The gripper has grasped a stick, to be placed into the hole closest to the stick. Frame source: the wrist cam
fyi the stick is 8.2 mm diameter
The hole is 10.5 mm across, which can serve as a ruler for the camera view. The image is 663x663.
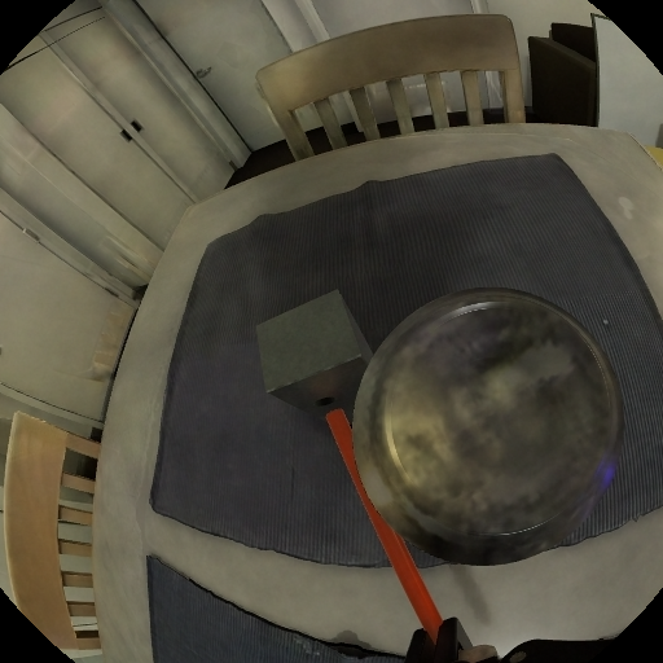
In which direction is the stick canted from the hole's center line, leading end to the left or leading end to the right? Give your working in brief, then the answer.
Leading end at [334, 413]
50 mm back along its center line: [381, 517]
If it were straight, that would be at [365, 522]
The difference has a component of 15.7 px to the right
At about 2.52 px/mm, that's 15.7 / 2.52 = 6.2 mm
Its rear end leans asin(6.2 / 50) = 7° that way, so its leading end points to the left
Answer: left

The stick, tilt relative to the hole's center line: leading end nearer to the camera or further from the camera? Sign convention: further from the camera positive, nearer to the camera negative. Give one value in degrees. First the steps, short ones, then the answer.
If it were straight, the stick would be seen about 74° from end-on
It's seen about 70° from end-on
Its rear end leans 74 - 70 = 4° nearer to the camera, so its leading end points further from the camera
Answer: 4
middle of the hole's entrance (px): [325, 401]
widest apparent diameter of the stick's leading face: 18 px
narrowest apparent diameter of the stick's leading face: 6 px
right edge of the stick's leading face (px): [342, 409]
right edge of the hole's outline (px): [336, 398]
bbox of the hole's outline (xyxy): [313, 396, 336, 406]
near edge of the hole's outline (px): [324, 397]
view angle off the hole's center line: 71 deg
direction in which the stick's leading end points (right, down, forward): [-0.37, -0.74, 0.57]
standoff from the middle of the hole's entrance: 6.4 mm
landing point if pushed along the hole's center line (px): [330, 400]
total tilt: 8 deg
